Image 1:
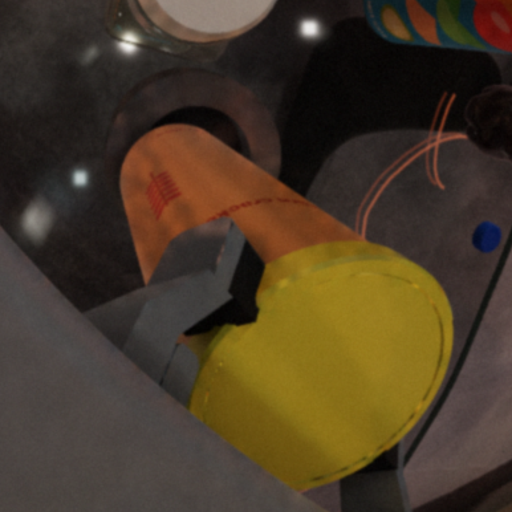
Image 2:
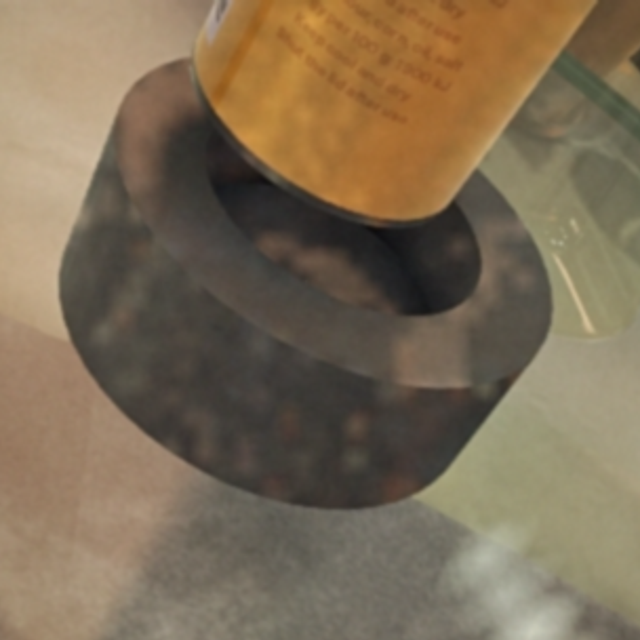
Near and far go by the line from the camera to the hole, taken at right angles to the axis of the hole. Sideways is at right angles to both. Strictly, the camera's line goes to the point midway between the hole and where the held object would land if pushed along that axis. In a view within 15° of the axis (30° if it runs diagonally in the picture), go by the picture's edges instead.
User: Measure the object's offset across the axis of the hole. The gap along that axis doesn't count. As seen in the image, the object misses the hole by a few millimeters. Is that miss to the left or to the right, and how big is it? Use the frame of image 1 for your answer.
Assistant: To the left, 15 mm
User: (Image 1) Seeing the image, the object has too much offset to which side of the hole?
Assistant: The left
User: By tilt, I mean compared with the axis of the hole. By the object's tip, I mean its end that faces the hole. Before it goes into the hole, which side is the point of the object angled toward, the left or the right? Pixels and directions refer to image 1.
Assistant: It's angled toward the left.
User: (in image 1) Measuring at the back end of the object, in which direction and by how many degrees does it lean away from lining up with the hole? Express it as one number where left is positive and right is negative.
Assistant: -3.3°
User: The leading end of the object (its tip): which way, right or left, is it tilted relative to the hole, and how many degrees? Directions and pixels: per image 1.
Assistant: Left, 3.3°
